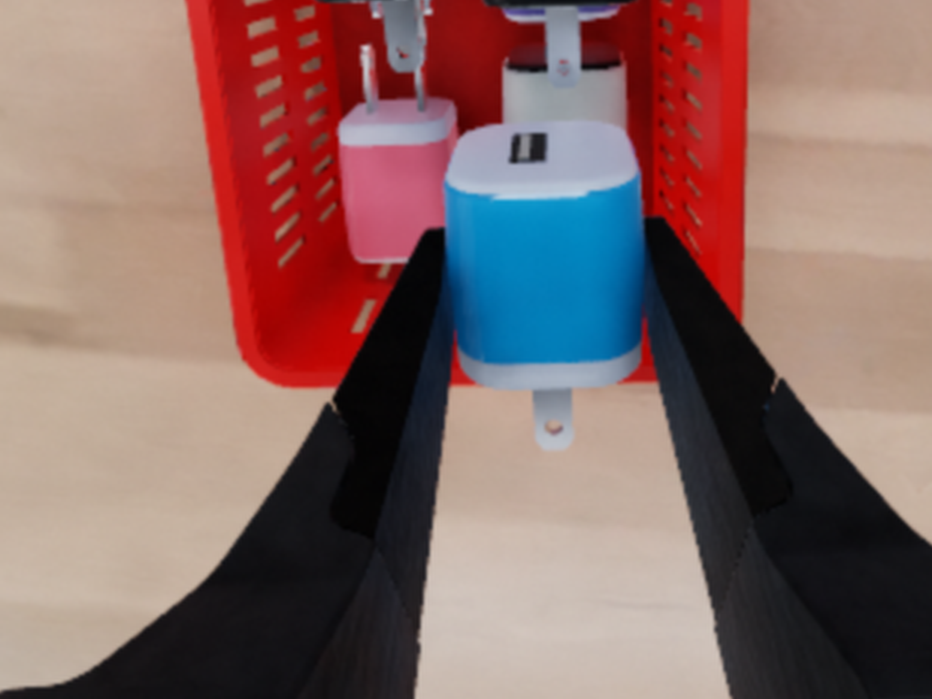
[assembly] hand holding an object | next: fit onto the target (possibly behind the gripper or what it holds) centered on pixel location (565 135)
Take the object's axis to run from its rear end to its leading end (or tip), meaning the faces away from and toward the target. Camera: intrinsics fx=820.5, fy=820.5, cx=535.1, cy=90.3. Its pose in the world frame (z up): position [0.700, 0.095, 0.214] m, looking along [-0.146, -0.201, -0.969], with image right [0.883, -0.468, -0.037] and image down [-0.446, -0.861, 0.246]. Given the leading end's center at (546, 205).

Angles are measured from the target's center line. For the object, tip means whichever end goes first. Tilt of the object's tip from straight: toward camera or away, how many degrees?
Toward, 3°

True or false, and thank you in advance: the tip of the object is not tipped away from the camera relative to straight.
True

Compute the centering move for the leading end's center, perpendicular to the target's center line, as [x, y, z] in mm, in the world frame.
[3.4, -0.8, 0.0]

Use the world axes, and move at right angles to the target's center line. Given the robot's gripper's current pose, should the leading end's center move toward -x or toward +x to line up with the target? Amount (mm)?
3.4 mm +x

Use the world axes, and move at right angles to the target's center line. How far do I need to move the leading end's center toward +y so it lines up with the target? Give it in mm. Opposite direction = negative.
-0.8

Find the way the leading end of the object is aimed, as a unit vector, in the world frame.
[0.01, 0.06, -1.00]

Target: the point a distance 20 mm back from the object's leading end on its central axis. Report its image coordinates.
(546, 259)

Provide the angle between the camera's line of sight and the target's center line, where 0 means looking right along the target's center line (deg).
17

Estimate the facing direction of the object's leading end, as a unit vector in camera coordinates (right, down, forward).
[0.02, -0.30, 0.95]

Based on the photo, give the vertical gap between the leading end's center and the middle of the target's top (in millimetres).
39.9

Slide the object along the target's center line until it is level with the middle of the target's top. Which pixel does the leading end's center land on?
(551, 138)
